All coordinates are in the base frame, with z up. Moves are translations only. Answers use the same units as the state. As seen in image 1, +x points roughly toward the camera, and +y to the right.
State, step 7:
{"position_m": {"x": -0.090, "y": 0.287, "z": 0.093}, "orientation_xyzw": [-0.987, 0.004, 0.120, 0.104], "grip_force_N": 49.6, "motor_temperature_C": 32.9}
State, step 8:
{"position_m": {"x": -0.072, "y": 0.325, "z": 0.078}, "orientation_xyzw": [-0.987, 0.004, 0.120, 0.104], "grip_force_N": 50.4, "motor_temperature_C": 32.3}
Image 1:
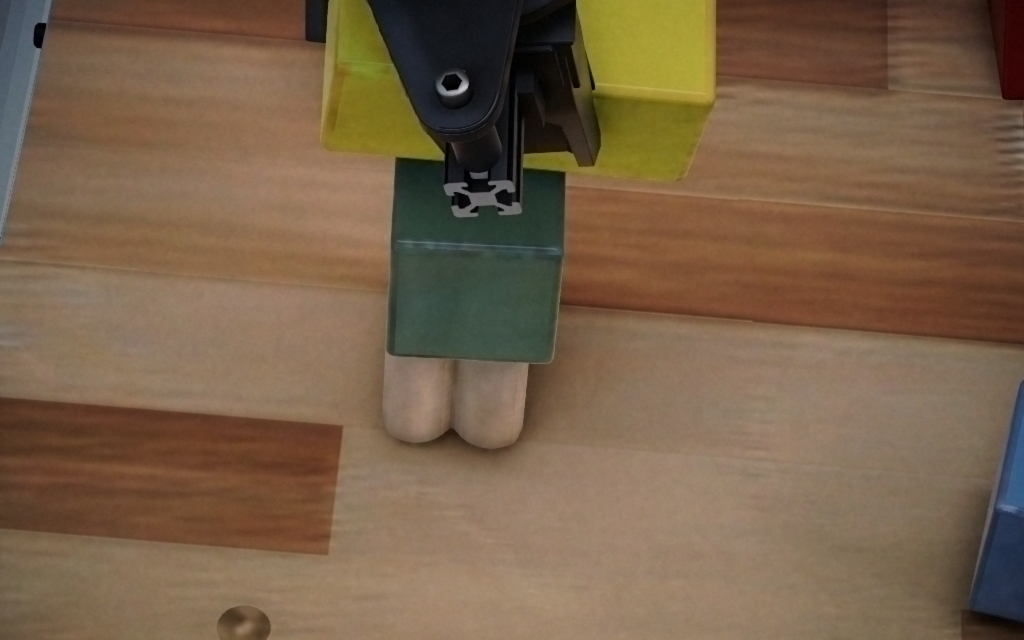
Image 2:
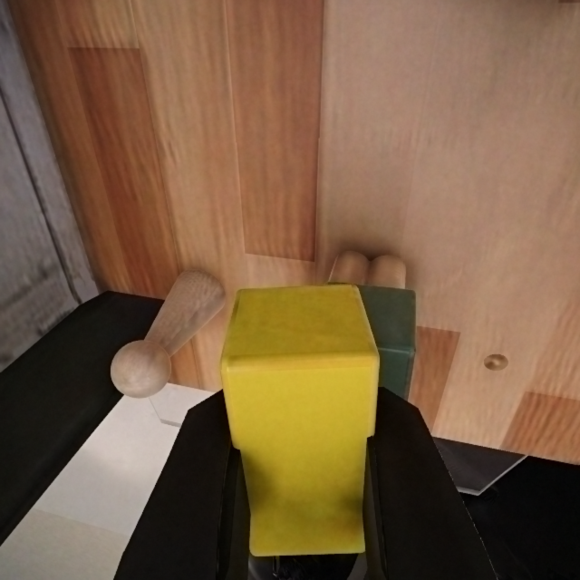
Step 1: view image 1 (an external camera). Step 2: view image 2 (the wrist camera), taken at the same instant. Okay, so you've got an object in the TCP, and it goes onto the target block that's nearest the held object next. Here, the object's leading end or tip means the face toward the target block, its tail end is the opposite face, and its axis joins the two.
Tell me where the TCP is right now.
{"x": -0.072, "y": 0.325, "z": 0.078}

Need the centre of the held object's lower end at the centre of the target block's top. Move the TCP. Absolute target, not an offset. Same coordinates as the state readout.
{"x": -0.058, "y": 0.322, "z": 0.071}

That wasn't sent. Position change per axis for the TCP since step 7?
{"x": 0.018, "y": 0.038, "z": -0.015}

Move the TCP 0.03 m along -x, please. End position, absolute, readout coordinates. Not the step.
{"x": -0.102, "y": 0.325, "z": 0.078}
